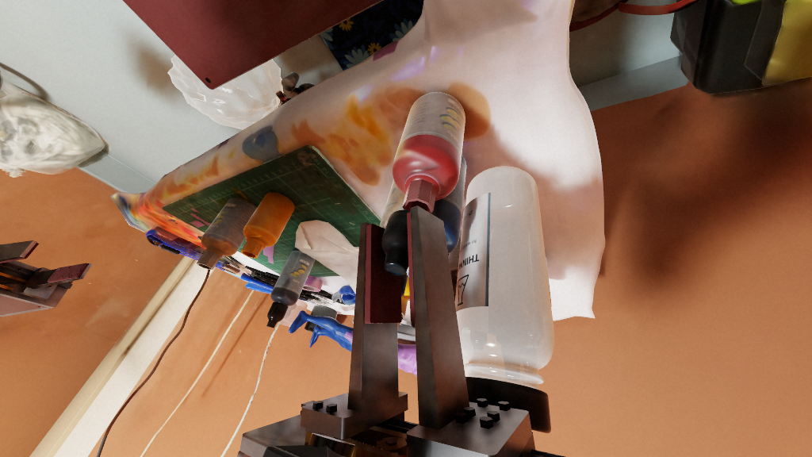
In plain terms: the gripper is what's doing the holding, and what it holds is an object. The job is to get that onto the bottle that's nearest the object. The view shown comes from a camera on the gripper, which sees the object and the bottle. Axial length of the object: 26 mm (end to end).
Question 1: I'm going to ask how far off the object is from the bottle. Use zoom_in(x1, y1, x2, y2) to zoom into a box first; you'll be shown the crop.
zoom_in(340, 140, 480, 280)
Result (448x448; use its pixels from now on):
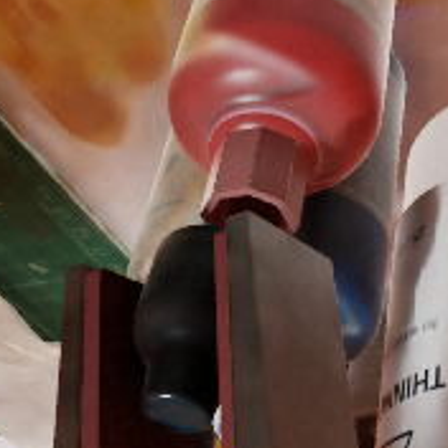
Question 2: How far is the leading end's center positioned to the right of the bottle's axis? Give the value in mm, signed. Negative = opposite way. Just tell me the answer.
-3
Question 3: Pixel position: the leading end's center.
(218, 266)
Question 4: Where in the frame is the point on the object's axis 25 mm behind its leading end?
(180, 408)
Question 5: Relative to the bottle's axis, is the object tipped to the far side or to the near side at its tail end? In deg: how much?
near side, 4.9°
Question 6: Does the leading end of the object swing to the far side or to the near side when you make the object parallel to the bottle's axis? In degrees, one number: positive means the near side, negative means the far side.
4.9
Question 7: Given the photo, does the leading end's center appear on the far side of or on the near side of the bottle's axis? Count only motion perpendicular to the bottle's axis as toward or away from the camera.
far side
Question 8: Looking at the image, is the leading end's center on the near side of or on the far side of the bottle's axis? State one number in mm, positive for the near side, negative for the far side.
-5
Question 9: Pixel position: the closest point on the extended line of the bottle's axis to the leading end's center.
(242, 250)
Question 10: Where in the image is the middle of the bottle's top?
(248, 220)
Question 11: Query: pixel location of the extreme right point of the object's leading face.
(280, 281)
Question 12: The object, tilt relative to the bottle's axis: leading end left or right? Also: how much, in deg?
right, 1.3°
